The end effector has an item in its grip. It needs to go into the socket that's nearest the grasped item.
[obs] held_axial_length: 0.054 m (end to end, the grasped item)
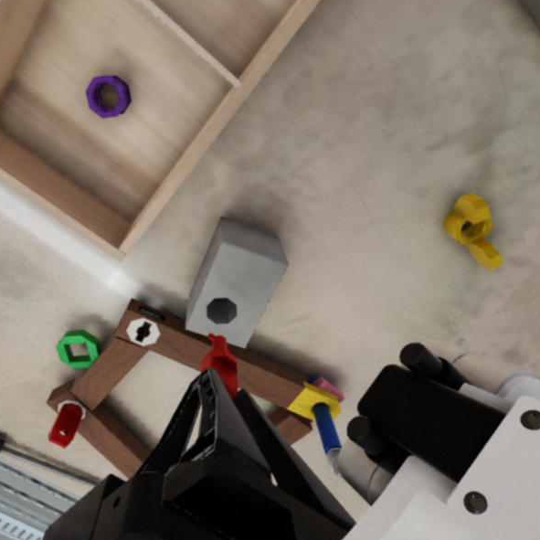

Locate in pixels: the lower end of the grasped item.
(219, 339)

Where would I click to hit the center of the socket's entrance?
(221, 311)

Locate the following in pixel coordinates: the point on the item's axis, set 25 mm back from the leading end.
(219, 368)

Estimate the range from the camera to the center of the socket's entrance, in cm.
24.7 cm

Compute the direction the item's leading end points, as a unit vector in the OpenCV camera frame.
[0.07, -0.46, 0.88]

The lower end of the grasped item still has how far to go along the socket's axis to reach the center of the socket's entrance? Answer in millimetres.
27.9 mm

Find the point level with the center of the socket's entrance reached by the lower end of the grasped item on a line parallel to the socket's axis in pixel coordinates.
(219, 313)

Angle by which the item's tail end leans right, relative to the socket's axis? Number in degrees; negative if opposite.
-1

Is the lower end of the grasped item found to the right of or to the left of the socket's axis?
left

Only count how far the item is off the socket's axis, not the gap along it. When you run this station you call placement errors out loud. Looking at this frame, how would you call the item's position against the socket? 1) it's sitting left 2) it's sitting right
1

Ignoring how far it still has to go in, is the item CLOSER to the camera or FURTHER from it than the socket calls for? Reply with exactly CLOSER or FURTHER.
FURTHER

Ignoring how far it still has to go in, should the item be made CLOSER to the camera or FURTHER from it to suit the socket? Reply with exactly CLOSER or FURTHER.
CLOSER

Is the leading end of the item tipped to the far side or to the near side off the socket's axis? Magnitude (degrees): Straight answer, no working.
0°
